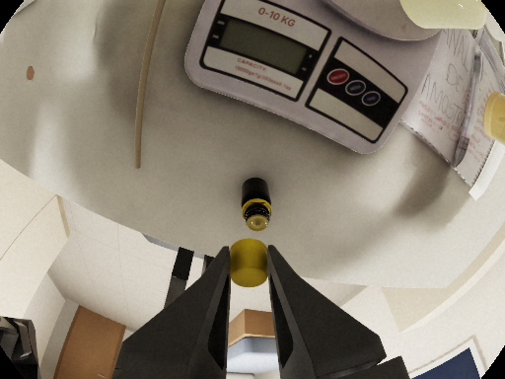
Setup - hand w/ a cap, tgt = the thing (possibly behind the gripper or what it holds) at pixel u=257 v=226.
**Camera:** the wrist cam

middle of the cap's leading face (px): [248, 251]
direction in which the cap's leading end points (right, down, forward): [-0.03, -0.49, 0.87]
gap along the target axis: 28.9 mm
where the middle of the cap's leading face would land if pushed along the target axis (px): [248, 219]
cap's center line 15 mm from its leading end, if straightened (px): [249, 273]
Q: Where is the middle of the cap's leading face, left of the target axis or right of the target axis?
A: left
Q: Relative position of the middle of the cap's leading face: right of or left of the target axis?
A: left
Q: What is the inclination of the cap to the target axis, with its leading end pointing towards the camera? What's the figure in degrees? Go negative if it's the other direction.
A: -3
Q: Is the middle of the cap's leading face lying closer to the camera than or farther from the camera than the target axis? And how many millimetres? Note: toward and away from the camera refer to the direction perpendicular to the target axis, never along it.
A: closer, 7.1 mm
